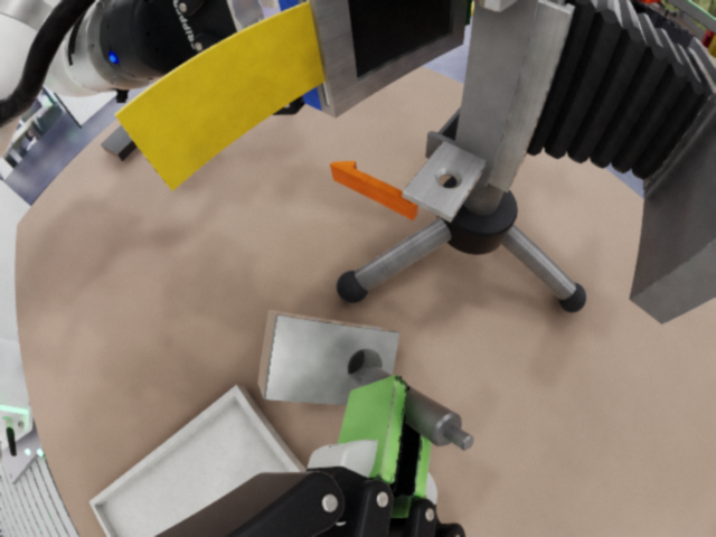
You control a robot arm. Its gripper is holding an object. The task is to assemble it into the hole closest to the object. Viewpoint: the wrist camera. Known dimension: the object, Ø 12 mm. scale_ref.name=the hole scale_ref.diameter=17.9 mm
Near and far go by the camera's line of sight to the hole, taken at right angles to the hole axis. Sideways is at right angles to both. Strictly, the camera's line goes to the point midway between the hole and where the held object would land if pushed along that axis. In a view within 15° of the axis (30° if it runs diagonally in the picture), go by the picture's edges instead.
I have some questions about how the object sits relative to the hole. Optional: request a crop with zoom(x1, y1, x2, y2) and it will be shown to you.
zoom(320, 310, 450, 440)
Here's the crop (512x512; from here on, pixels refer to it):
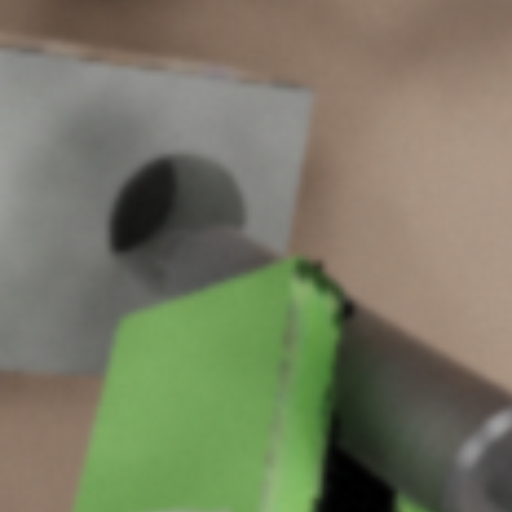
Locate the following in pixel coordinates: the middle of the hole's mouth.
(178, 225)
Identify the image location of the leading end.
(174, 248)
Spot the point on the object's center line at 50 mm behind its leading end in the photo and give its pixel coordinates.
(435, 429)
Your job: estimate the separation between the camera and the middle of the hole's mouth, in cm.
15.4 cm
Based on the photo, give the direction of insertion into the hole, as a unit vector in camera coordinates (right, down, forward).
[-0.39, 0.05, 0.92]
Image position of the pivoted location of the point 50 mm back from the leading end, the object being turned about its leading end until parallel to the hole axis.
(423, 389)
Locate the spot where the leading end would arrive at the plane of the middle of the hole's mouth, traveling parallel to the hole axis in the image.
(157, 238)
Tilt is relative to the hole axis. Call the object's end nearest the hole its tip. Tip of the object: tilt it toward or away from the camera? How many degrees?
Away, 4°
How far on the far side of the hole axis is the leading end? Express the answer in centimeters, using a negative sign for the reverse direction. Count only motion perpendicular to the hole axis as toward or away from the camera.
-0.2
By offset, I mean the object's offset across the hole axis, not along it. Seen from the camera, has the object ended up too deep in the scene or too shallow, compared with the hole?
Too shallow
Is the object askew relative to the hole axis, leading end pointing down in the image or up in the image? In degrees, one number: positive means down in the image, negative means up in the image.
-3
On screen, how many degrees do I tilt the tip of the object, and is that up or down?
3°, down
